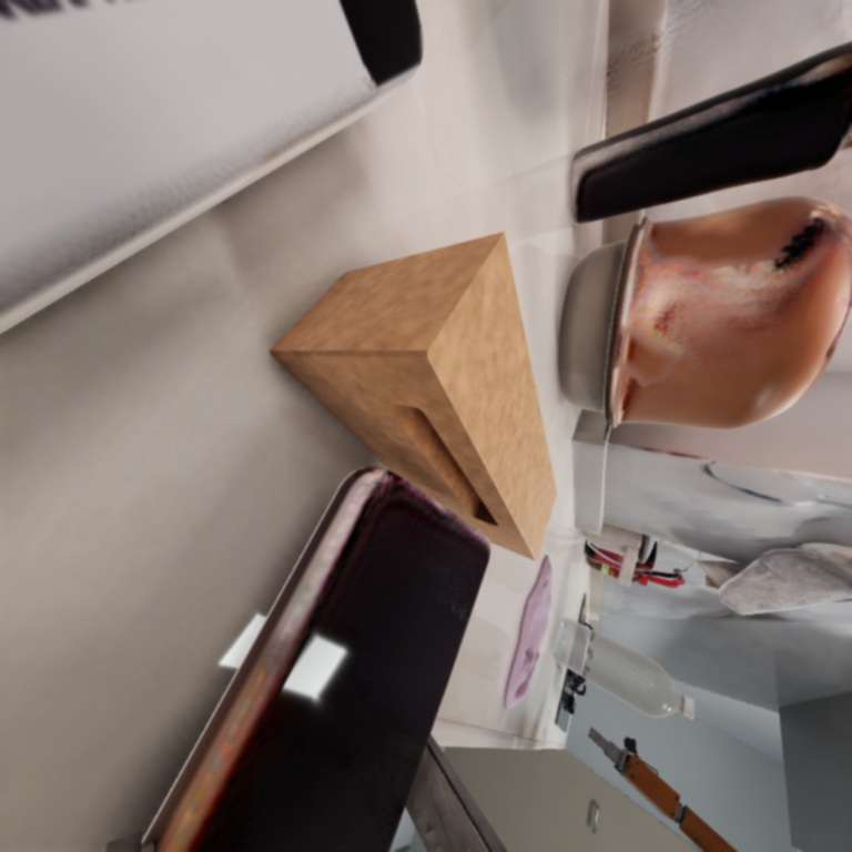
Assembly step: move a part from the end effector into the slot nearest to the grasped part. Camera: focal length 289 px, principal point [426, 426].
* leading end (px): [443, 507]
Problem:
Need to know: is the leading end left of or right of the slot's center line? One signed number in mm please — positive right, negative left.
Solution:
0
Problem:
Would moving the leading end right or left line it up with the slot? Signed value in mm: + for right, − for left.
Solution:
0
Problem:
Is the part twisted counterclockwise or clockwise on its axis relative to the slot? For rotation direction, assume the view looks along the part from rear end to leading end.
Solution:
counterclockwise
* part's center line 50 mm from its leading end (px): [370, 682]
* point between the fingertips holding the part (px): [316, 802]
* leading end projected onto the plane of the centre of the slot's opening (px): [456, 480]
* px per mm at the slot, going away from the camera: 0.9
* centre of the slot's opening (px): [455, 480]
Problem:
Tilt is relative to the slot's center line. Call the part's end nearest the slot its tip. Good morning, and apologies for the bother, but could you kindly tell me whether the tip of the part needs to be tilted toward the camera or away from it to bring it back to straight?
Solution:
Away
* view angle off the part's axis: 84°
